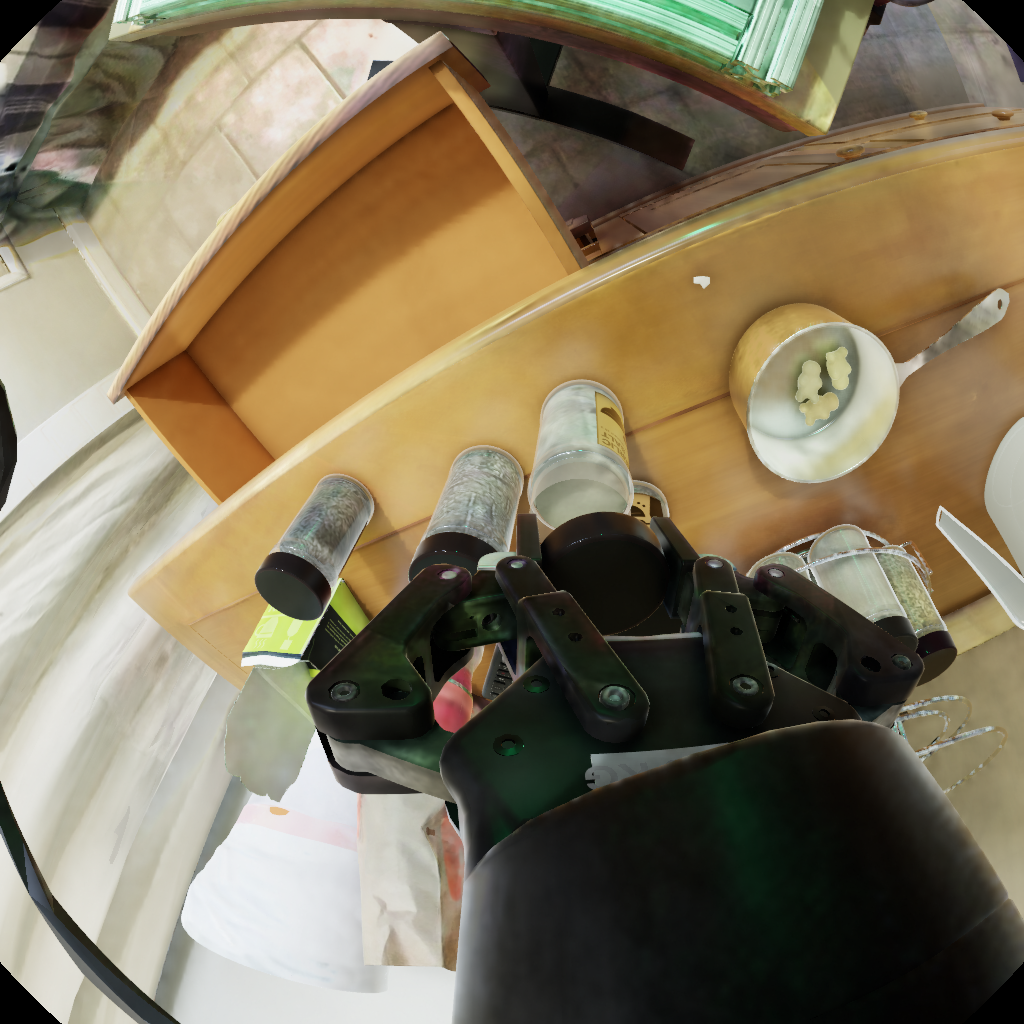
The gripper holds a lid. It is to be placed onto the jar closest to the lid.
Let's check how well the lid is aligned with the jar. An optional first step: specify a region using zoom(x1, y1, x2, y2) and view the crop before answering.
zoom(500, 420, 770, 690)
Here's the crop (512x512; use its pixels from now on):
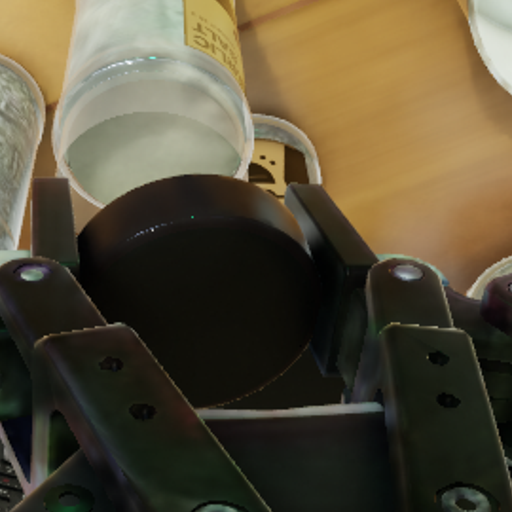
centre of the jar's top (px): (152, 152)
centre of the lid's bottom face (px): (186, 277)
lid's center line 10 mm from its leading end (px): (195, 313)
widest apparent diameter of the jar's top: 171 px
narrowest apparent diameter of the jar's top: 136 px
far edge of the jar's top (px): (152, 217)
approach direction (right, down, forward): [0.13, -0.63, 0.77]
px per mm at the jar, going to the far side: 3.7
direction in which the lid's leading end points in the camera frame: [0.00, -0.54, 0.84]
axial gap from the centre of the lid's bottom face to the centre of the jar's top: 38 mm
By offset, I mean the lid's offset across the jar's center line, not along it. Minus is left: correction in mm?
-7 mm
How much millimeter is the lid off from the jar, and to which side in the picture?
7 mm to the right
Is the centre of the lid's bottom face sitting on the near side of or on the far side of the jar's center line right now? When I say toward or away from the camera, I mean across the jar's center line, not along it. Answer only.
near side
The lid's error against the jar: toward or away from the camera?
Toward
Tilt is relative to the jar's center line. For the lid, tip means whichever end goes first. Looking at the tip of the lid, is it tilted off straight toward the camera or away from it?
Away
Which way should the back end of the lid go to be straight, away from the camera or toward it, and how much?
Away from the camera, 6 degrees.
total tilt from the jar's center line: 10°
